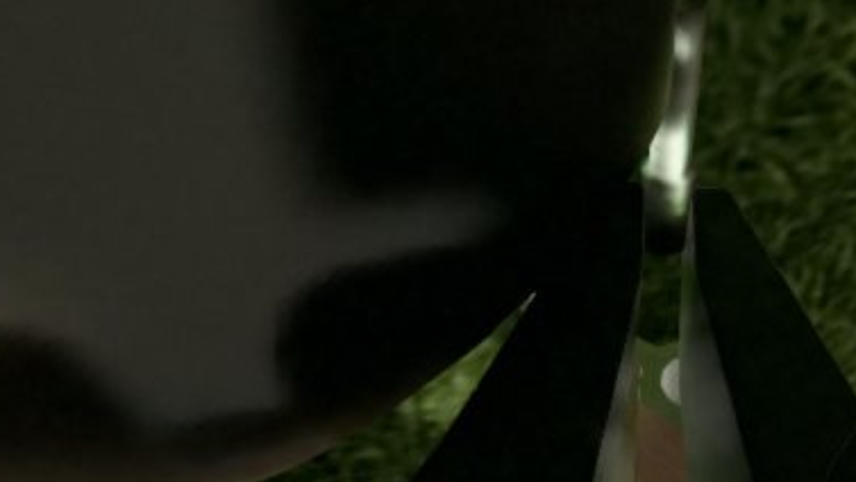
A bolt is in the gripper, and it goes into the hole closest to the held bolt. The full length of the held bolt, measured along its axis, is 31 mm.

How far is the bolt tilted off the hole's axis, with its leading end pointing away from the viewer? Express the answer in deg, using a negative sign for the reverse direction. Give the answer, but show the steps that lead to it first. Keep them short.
Leading end at [663, 235]
20 mm back along its center line: [676, 92]
If it were straight, that would be at [673, 90]
The difference has a component of 2.0 px toward the viewer
At about 6.35 px/mm, that's 2.0 / 6.35 = 0.3 mm
Its tail end leans asin(0.3 / 20) = 1° that way, so its leading end points away from the viewer
=> +1
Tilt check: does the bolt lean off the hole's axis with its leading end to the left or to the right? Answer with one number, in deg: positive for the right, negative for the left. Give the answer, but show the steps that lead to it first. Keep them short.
Leading end at [663, 235]
20 mm back along its center line: [676, 92]
If it were straight, that would be at [673, 90]
The difference has a component of 2.7 px to the right
At about 10.31 px/mm, that's 2.7 / 10.31 = 0.3 mm
Its tail end leans asin(0.3 / 20) = 1° that way, so its leading end points to the left
=> -1
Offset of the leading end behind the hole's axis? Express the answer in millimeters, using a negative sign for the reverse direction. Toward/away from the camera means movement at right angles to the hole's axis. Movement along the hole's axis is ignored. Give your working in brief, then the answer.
Leading end at [663, 235], hole at [694, 381]
Gap along the axis ≈ 29.3 mm
Pushed straight in, it lands at [652, 397]
Its miss has a component of 20.3 px toward the viewer
Scale that way ≈ 6.44 px/mm
Offset = 20.3 / 6.44 = 3.2 mm
=> -3.2
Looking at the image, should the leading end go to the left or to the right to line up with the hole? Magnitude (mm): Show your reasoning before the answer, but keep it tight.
Leading end at [663, 235], hole at [694, 381]
Gap along the axis ≈ 29.3 mm
Pushed straight in, it lands at [652, 397]
Its miss has a component of 40.5 px to the left
Scale that way ≈ 7.86 px/mm
Offset = 40.5 / 7.86 = 5.2 mm
=> Right, 5.2 mm
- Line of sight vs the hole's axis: 37°
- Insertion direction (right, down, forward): [-0.03, 0.76, 0.65]
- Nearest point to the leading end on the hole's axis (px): [712, 219]
